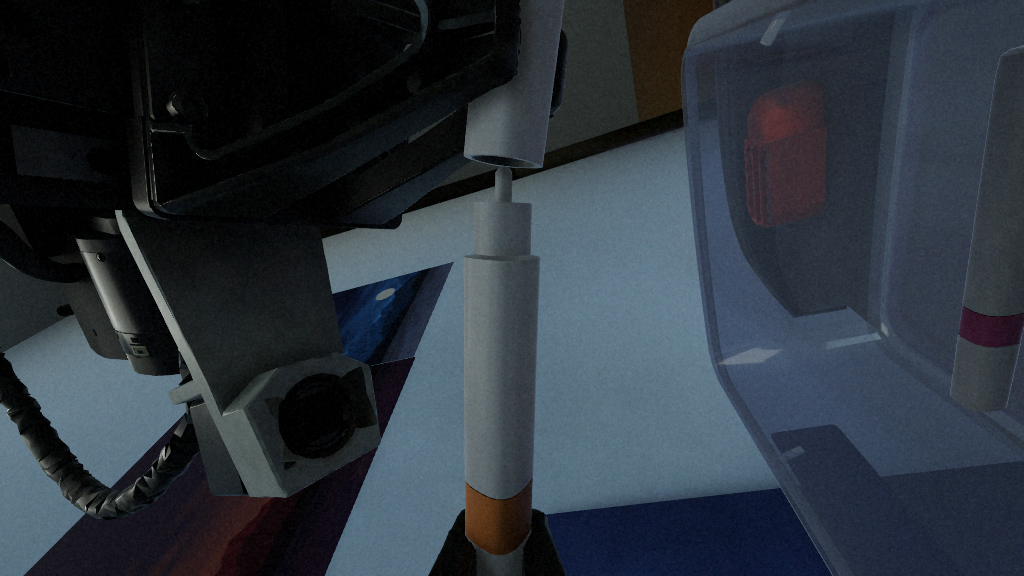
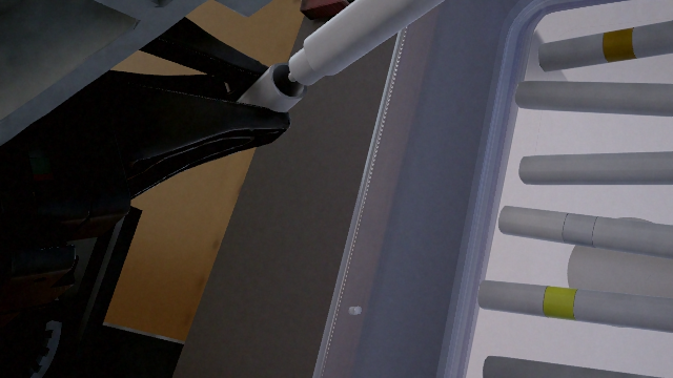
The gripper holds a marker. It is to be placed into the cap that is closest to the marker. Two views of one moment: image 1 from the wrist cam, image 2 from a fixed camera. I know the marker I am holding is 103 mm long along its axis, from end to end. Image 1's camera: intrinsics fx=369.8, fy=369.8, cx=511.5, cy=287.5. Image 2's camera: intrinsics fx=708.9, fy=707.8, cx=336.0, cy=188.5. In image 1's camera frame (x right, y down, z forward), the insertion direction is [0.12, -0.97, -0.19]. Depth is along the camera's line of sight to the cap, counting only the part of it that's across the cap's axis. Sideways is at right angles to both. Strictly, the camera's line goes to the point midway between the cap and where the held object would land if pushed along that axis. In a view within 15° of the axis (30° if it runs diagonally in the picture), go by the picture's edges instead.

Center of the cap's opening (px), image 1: [503, 161]
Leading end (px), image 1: [503, 166]
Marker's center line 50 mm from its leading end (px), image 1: [500, 428]
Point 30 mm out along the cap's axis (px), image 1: [485, 325]
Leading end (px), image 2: [290, 78]
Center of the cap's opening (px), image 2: [288, 80]
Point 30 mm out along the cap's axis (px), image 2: [342, 30]
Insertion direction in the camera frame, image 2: [-0.55, 0.35, 0.76]
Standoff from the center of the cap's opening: 0.8 mm
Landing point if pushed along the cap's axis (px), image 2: [289, 80]
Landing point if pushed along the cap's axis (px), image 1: [504, 161]

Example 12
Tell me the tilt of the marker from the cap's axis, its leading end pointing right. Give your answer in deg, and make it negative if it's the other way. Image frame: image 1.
-5.9

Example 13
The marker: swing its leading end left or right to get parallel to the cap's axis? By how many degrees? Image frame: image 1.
Right, 5.9°

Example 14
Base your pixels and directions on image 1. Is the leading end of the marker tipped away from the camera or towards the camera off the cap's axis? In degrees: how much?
Away, 0.8°

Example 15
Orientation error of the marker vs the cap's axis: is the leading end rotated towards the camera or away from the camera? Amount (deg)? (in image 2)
Towards, 3.1°
